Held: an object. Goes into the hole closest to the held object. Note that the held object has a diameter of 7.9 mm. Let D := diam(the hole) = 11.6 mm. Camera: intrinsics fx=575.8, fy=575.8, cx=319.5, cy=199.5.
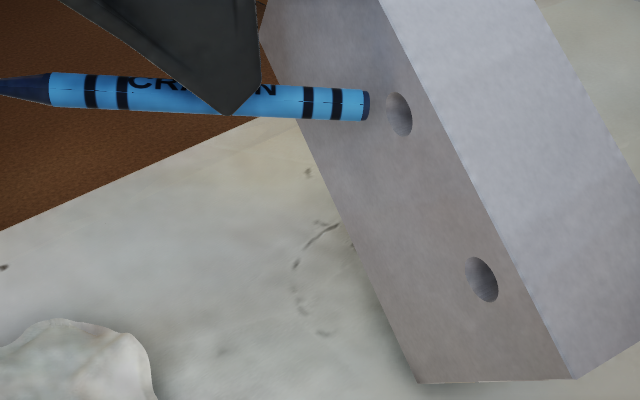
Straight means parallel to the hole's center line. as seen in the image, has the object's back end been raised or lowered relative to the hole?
it's been raised.
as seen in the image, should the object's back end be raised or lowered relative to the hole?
it should be lowered.
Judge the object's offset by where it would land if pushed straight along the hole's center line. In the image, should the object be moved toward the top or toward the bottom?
Bottom
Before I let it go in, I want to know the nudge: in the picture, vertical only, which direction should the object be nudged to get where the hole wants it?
Down
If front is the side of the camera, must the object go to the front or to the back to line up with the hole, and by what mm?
To the front, 2.8 mm.
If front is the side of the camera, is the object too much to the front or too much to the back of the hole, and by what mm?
Too much to the back, 2.8 mm.
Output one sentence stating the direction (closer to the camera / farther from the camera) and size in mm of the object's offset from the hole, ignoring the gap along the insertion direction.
The object is 2.8 mm farther from the camera.
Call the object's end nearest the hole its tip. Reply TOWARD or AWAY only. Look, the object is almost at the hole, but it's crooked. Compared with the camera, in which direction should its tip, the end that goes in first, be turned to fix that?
AWAY
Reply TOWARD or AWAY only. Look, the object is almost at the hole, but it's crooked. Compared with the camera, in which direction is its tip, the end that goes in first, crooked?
TOWARD
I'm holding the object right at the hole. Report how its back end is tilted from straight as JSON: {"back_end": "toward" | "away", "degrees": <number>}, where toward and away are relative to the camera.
{"back_end": "away", "degrees": 15}
